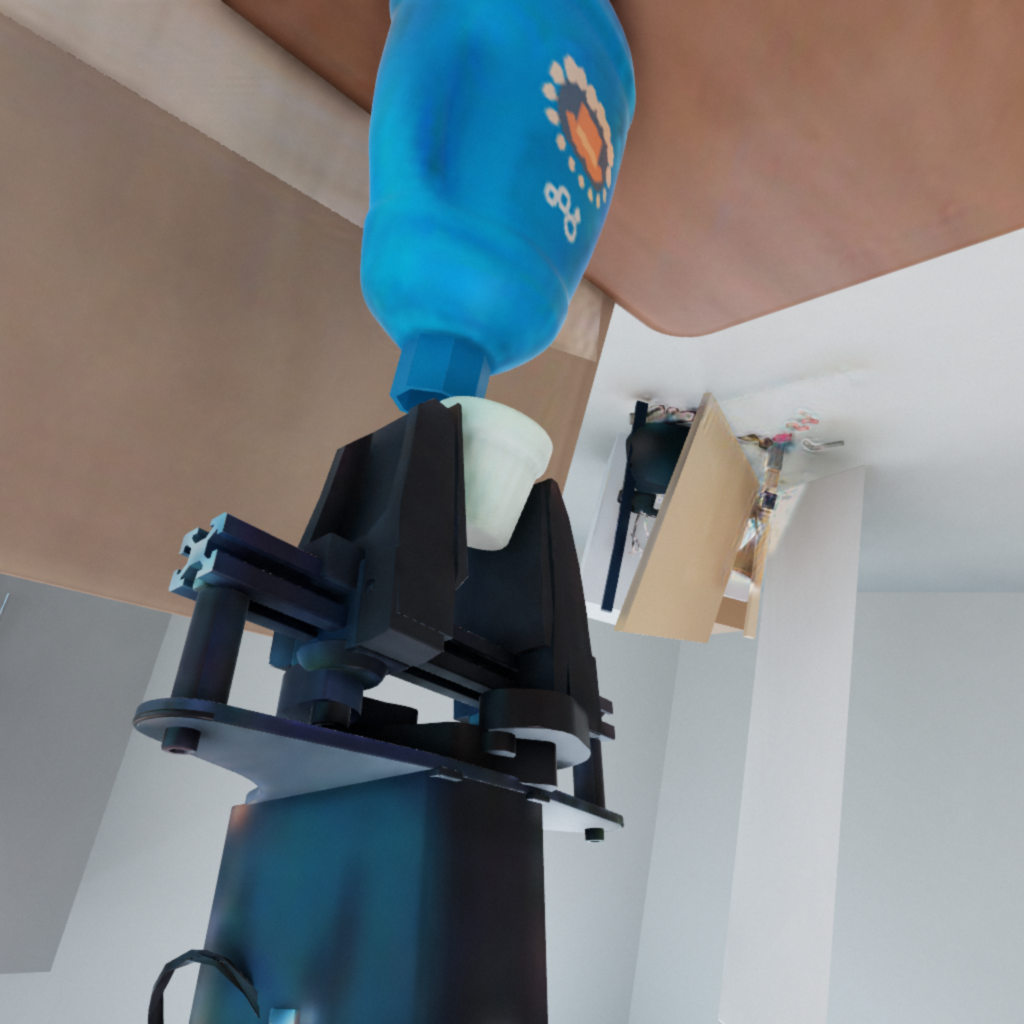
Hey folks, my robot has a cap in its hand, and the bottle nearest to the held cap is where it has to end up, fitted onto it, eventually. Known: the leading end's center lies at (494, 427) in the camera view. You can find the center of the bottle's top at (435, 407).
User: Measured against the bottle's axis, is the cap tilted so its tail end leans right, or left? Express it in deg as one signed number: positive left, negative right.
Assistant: 6
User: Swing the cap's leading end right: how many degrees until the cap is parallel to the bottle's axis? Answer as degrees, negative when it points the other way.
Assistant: -6
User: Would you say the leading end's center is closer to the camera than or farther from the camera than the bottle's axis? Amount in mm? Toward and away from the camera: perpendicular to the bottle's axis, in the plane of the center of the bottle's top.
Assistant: 12 mm closer
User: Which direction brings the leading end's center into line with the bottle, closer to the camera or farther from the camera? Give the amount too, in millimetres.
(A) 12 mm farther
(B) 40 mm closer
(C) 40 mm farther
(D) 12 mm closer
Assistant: A
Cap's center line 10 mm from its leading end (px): (479, 470)
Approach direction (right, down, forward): [0.20, -0.94, 0.27]
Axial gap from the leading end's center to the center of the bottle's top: 6 mm
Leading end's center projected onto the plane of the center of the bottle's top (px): (500, 402)
